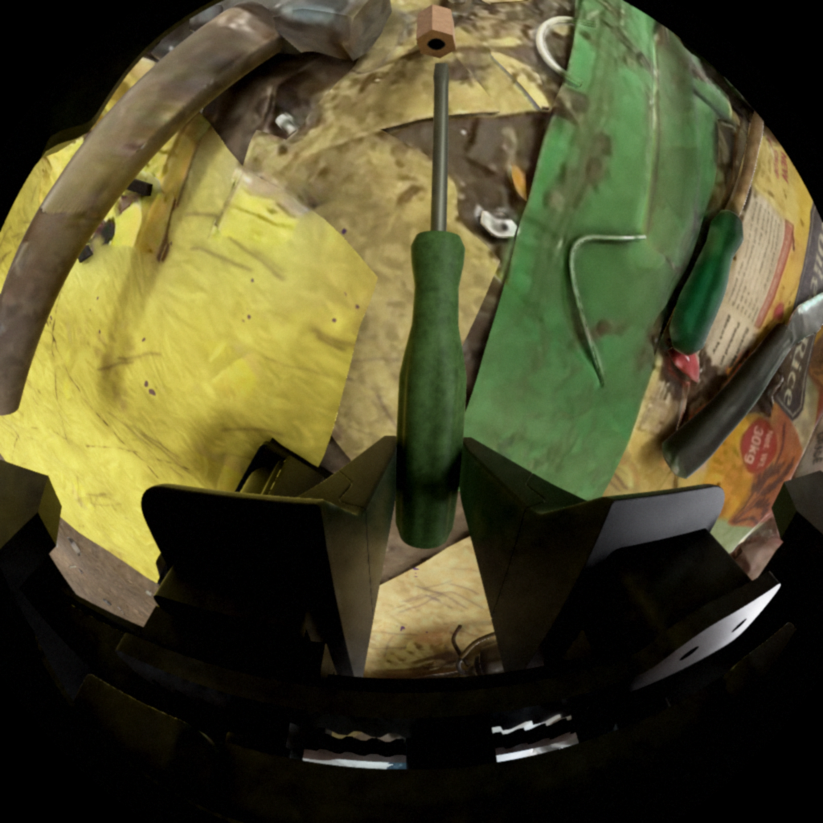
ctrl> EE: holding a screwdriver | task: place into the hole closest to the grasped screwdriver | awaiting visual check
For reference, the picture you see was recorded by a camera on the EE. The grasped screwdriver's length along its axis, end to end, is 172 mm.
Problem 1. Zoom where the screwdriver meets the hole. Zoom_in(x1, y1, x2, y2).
zoom_in(380, 0, 500, 120)
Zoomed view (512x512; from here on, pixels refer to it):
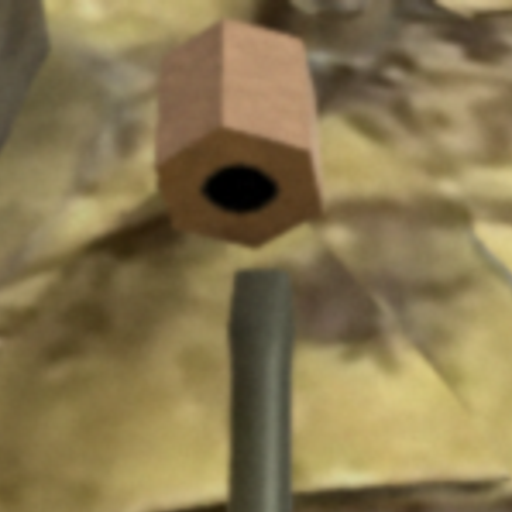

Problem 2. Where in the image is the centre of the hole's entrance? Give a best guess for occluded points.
[240, 189]

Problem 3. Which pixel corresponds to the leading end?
[261, 271]

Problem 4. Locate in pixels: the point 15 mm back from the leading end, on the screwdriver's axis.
[260, 386]

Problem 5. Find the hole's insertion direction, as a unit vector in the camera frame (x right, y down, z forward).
[0.04, -1.00, -0.05]

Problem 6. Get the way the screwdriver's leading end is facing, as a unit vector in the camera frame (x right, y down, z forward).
[0.04, -0.97, -0.24]

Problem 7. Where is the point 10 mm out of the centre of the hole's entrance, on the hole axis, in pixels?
[240, 236]

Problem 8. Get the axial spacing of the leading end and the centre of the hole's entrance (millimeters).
22.5

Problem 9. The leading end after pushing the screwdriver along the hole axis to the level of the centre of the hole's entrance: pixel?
[259, 160]

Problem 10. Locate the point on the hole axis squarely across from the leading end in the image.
[240, 302]

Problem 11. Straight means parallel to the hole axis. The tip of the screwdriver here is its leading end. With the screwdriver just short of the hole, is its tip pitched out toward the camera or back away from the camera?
Out toward the camera

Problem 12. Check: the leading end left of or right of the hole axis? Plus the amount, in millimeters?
1.8 mm right

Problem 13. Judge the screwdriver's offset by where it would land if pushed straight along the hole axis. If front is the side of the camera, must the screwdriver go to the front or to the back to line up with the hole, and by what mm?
To the back, 3.7 mm.

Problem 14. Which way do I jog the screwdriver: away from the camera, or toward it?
away
